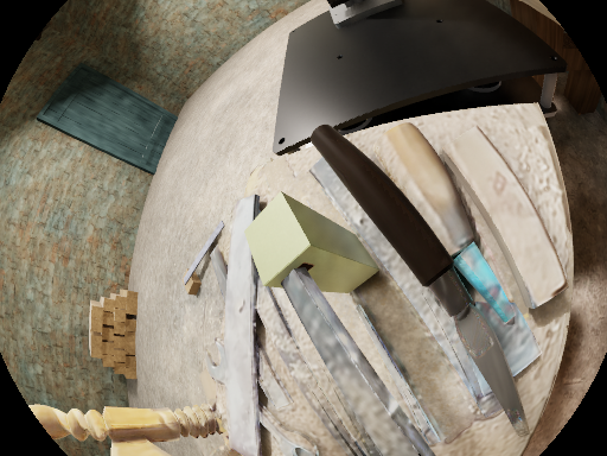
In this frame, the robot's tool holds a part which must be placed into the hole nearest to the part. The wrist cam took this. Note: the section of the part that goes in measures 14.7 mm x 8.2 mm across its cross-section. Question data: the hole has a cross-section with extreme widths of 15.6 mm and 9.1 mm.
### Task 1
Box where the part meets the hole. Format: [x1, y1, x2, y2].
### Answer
[220, 230, 360, 370]
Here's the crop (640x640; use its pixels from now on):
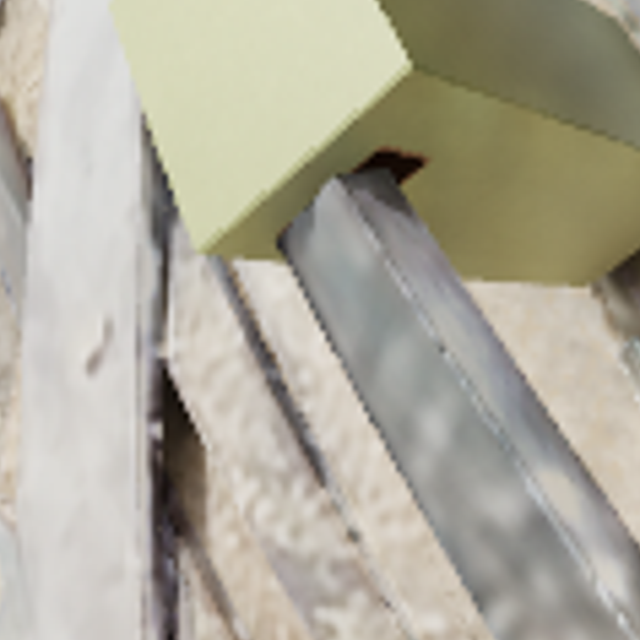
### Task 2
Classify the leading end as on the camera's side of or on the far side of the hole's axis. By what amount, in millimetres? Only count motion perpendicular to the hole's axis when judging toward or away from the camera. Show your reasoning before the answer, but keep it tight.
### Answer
Leading end at [327, 200], hole at [355, 196]
Gap along the axis ≈ 0.7 mm
Pushed straight in, it lands at [324, 195]
Its miss has a component of 14.1 px towards the camera
Scale that way ≈ 3.98 px/mm
Offset = 14.1 / 3.98 = 3.5 mm
Answer: Camera's side, 3.5 mm
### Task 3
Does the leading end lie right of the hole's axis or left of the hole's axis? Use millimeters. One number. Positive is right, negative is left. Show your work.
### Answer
Leading end at [327, 200], hole at [355, 196]
Gap along the axis ≈ 0.7 mm
Pushed straight in, it lands at [324, 195]
Its miss has a component of 27.5 px left
Scale that way ≈ 9.11 px/mm
Offset = 27.5 / 9.11 = 3.0 mm
Answer: -3.0
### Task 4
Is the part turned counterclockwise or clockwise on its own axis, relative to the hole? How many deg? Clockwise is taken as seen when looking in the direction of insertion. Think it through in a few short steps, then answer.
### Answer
Across its leading end, its midline runs from [298, 204] to [354, 196]
Matched to the hole, that would run from [304, 198] to [349, 202]
So it's rolled about 16° counterclockwise
Answer: Counterclockwise, 16°
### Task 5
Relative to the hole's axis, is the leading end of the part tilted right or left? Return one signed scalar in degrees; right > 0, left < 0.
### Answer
-5
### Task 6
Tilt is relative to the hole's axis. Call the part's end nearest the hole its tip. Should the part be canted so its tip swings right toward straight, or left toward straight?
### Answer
Right
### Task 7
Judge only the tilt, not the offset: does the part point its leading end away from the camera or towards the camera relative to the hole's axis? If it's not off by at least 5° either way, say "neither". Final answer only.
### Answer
neither
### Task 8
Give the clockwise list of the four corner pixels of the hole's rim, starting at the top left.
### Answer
[282, 231], [379, 148], [429, 160], [334, 238]
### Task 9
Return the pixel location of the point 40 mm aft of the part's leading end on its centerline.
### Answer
[525, 522]
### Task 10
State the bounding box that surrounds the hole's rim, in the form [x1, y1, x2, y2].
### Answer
[282, 148, 429, 238]
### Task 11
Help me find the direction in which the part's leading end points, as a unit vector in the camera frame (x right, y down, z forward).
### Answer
[-0.49, -0.70, 0.53]
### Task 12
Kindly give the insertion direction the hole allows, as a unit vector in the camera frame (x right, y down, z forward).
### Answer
[-0.40, -0.71, 0.58]
